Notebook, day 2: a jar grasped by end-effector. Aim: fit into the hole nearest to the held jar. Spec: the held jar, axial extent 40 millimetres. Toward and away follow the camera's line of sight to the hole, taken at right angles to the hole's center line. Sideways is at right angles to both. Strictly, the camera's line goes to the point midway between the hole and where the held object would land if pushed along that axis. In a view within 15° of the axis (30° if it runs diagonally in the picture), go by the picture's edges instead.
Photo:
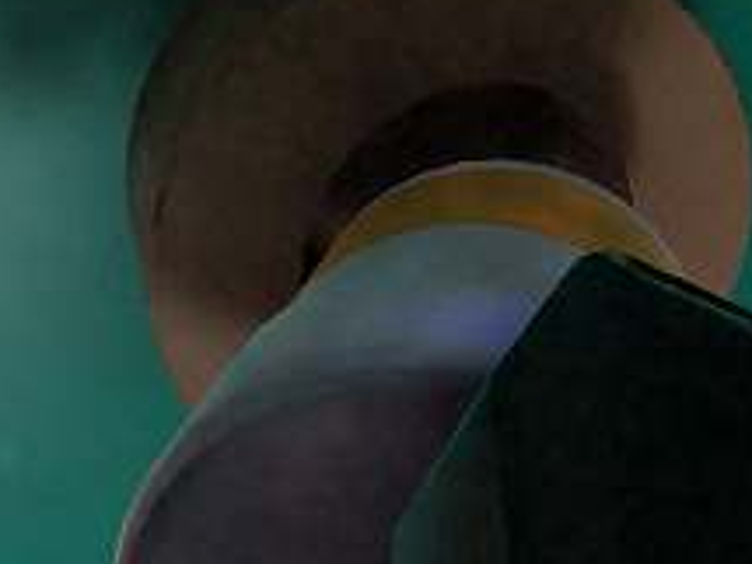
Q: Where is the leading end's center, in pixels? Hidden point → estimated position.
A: [499, 344]
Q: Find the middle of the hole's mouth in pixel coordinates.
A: [472, 255]
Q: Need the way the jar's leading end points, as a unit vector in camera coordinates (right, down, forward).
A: [0.20, -0.30, 0.93]
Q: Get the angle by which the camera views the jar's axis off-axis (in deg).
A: 26°
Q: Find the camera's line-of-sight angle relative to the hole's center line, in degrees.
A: 33°
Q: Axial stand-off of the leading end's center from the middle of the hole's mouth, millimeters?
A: 14.8 mm
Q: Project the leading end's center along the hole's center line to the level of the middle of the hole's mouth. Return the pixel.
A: [439, 262]
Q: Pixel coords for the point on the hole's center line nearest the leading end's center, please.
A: [537, 335]
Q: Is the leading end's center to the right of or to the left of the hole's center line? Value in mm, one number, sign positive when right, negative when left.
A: -2.8
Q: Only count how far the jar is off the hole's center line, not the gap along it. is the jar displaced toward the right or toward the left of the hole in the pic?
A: toward the left
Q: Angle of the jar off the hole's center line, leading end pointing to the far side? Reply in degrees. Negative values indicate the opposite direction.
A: 21
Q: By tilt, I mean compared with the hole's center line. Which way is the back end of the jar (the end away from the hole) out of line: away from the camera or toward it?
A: Toward it
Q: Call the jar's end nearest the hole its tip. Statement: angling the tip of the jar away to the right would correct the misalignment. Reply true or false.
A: false
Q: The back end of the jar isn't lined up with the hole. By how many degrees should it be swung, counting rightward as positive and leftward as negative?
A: +19°
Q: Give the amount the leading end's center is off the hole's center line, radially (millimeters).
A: 3.2 mm
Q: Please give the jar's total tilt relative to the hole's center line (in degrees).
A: 28°
